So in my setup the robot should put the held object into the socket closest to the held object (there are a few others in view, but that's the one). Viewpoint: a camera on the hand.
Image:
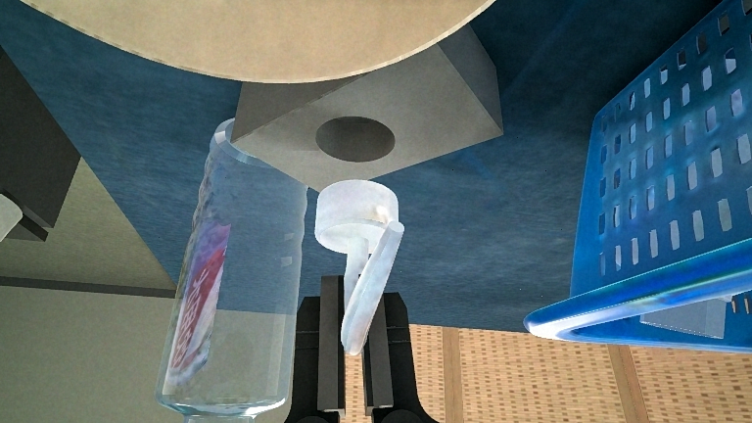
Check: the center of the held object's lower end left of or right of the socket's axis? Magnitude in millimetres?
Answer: right, 2.3 mm
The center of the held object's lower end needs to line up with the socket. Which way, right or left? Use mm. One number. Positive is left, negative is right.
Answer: 2.3
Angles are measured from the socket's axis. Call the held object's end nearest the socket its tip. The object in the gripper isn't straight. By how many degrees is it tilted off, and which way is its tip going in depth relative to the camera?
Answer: 4°, tip away from the camera
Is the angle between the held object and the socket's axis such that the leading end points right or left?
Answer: left
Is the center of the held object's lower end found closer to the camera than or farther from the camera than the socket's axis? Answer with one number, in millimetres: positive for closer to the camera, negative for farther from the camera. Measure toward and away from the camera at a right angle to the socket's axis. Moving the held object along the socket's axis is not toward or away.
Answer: -2.6
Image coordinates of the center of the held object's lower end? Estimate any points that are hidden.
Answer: (357, 199)
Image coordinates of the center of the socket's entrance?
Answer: (355, 141)
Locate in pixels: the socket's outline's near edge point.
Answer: (356, 116)
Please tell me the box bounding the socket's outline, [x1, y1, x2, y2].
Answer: [315, 116, 395, 162]
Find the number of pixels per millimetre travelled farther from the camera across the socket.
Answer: 1.4
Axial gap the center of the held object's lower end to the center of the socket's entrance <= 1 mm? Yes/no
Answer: no
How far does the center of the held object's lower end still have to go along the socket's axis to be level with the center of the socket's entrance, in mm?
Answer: 24.8 mm
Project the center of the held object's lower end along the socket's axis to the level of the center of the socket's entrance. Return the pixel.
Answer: (360, 145)
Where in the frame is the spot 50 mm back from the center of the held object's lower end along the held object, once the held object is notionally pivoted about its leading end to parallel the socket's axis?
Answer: (350, 332)
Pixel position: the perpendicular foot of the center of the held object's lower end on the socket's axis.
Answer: (352, 195)
